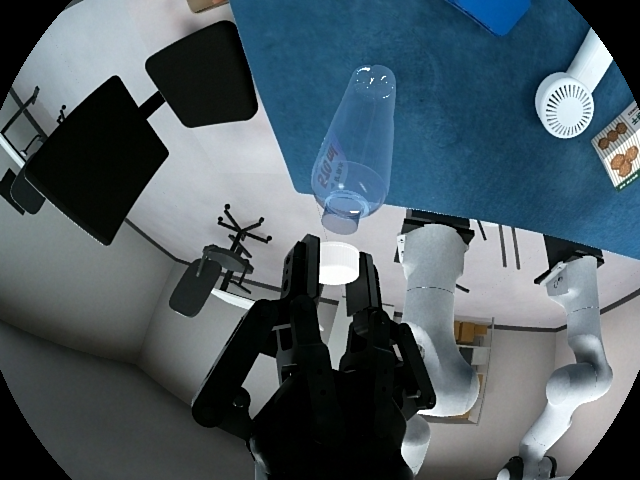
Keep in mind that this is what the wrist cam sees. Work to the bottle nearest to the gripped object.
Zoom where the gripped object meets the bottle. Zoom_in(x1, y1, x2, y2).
zoom_in(270, 180, 390, 300)
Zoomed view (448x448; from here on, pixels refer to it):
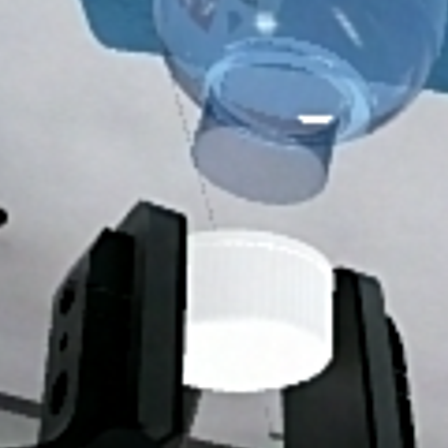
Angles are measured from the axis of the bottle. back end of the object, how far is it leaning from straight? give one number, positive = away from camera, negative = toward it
-2.9°
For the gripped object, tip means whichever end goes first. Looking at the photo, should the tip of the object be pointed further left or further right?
It should be pointed further right.
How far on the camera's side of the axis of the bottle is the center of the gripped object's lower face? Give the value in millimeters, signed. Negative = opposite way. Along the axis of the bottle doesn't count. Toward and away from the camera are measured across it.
-0.3
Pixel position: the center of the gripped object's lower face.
[236, 276]
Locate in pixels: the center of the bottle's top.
[284, 107]
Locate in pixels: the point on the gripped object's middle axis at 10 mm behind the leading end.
[235, 331]
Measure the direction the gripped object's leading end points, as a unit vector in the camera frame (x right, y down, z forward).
[0.05, -0.87, 0.50]
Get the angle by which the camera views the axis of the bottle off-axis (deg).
54.3
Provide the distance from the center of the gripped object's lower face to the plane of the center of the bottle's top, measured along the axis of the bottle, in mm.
35.4
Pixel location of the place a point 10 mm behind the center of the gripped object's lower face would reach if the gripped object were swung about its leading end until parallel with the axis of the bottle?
[221, 330]
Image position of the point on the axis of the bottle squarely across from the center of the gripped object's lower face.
[239, 276]
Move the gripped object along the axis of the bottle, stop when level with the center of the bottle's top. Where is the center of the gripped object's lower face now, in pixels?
[282, 108]
